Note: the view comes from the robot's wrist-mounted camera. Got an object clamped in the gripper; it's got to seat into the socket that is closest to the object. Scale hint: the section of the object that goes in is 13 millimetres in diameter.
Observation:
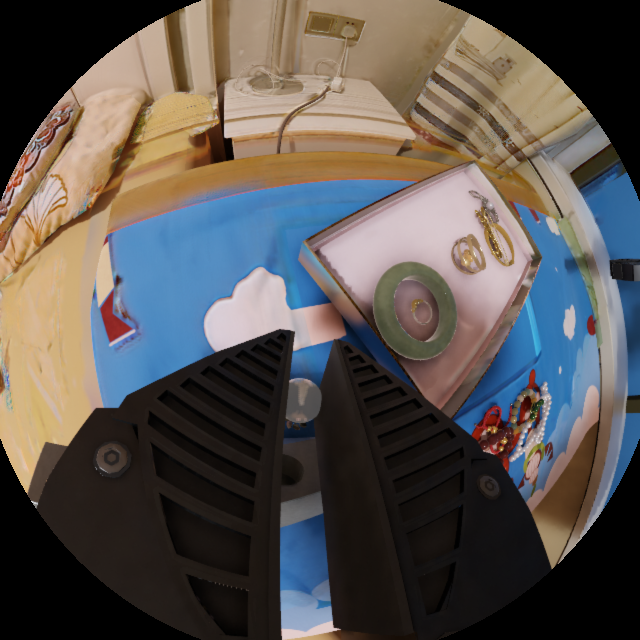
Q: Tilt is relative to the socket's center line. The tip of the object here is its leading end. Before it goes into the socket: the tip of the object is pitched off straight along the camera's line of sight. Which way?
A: Away from the lens
